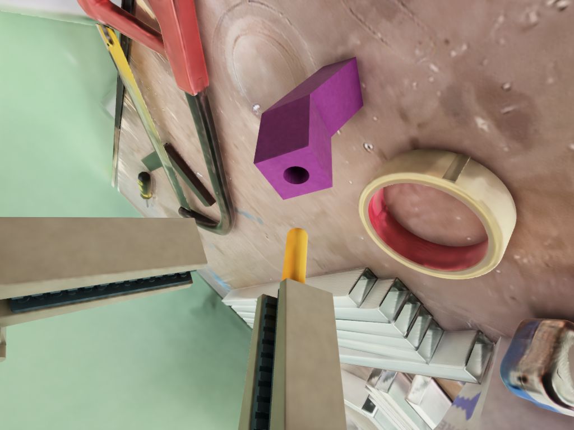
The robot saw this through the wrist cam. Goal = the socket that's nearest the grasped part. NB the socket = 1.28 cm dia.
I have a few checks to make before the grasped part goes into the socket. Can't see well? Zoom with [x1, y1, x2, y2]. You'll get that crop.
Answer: [190, 110, 390, 310]
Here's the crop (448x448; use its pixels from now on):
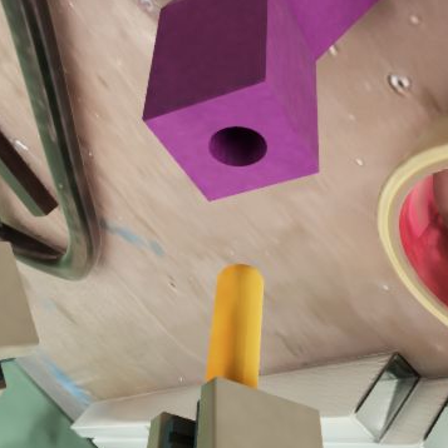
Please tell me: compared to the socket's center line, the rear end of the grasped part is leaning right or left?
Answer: Left
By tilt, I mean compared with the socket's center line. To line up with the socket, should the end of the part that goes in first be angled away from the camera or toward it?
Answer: toward
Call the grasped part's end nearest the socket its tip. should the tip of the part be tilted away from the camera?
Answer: no
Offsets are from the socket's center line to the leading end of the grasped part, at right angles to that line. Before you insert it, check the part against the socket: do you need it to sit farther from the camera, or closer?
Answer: Closer
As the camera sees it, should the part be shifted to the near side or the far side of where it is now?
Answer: the near side
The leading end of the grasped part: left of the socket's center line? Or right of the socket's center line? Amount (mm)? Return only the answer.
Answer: Right, 2.0 mm
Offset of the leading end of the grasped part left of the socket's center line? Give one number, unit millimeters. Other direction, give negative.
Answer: -2.0
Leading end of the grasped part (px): (241, 270)
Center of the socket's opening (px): (237, 147)
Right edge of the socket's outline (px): (267, 148)
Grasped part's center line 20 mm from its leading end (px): (233, 359)
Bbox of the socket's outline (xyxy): [208, 126, 267, 166]
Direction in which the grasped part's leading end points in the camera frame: [0.09, -0.76, 0.65]
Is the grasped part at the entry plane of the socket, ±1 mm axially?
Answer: No
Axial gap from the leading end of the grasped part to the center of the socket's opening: 29.7 mm
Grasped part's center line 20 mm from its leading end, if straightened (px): (236, 364)
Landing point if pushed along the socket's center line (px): (246, 156)
